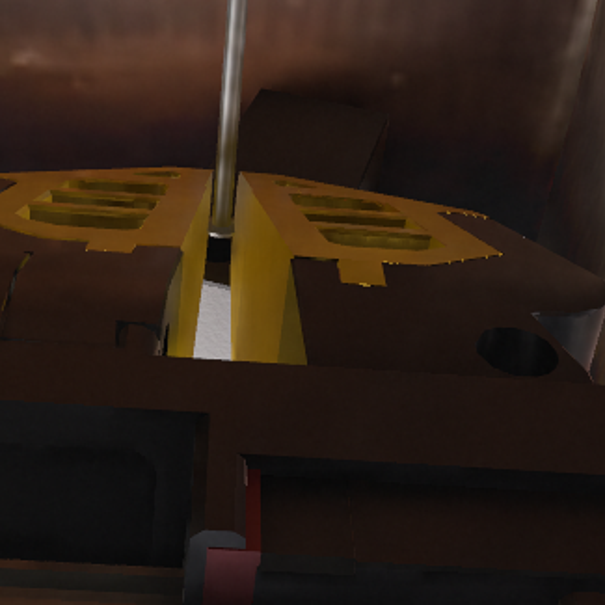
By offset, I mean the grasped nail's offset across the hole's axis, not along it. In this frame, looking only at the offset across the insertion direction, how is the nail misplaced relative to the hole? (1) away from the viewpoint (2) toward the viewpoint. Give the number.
2
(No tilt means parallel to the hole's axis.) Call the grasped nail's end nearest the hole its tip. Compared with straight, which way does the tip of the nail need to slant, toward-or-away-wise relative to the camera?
Away from the camera
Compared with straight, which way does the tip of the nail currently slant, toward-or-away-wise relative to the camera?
Toward the camera
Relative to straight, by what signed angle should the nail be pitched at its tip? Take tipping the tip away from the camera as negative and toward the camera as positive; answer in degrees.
-6°
